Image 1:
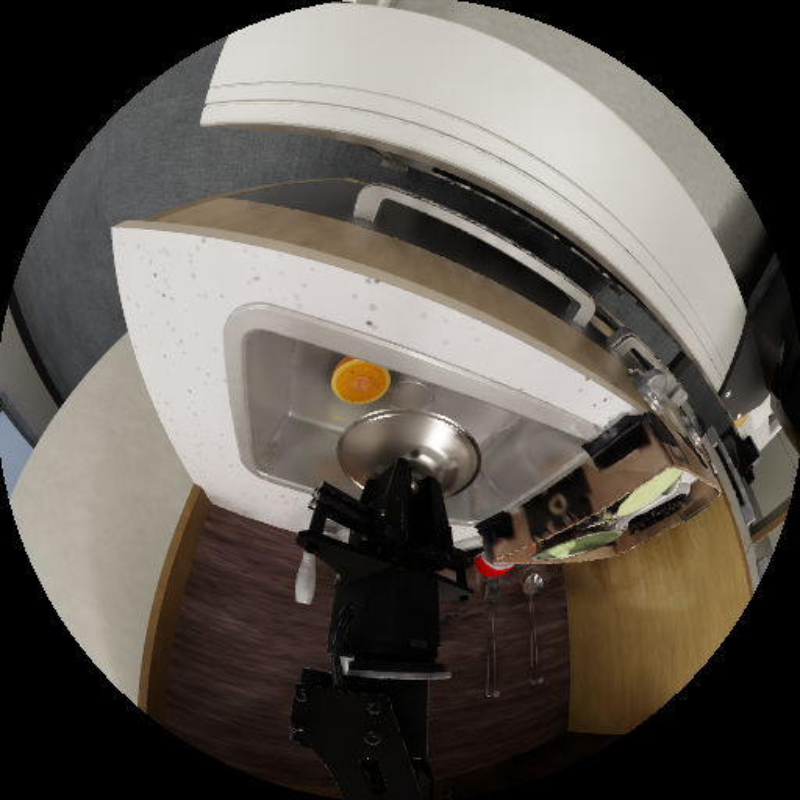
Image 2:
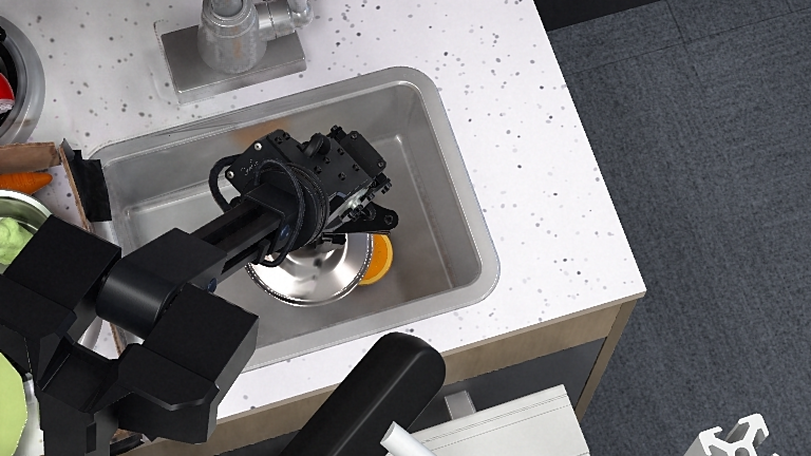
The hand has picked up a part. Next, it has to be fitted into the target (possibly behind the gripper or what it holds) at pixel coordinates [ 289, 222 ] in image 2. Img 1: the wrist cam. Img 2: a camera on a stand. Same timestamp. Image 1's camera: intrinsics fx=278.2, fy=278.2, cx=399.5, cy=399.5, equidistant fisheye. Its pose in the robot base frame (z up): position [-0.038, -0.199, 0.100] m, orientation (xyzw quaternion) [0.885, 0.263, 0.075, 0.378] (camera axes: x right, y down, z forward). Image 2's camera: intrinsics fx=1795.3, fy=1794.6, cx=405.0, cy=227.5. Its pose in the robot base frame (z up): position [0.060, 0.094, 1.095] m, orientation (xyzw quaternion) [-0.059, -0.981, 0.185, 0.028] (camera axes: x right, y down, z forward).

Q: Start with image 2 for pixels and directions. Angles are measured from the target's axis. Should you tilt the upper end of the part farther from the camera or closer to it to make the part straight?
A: farther
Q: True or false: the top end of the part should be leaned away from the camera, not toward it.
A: True
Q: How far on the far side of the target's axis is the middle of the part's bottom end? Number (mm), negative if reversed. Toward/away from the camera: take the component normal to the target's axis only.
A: -17.3
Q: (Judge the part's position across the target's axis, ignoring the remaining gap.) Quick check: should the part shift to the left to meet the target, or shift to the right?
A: It should shift to the left.
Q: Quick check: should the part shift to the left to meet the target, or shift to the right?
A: It should shift to the left.
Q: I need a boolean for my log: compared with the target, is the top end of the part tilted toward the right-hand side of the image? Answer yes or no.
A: yes
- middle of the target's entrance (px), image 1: (406, 469)
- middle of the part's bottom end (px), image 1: (408, 462)
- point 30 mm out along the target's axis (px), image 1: (403, 509)
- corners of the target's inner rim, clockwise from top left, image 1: (241, 322), (597, 444), (478, 524), (254, 472)
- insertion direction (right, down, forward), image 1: [0.07, -0.71, 0.70]
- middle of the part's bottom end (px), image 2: (305, 241)
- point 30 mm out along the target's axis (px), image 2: (287, 204)
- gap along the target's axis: 7.0 mm
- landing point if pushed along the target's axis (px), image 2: (306, 245)
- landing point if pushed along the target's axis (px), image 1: (408, 452)
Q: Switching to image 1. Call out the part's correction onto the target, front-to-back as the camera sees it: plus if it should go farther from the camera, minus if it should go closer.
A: +19.9 mm
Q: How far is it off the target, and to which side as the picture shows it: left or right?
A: 1.2 mm to the right
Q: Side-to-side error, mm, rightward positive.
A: 1.2 mm
